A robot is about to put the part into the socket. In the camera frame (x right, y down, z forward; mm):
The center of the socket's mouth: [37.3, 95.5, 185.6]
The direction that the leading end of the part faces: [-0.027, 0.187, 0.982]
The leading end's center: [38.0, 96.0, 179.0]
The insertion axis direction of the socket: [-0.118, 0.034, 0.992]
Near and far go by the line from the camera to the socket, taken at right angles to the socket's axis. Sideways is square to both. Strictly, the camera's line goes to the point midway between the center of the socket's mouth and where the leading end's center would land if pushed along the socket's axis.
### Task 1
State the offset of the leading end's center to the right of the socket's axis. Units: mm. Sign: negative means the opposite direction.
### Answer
0
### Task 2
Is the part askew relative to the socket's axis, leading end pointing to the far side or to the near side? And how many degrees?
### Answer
Far side, 10 degrees
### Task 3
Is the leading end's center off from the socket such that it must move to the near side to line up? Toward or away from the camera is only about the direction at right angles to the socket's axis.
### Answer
Yes
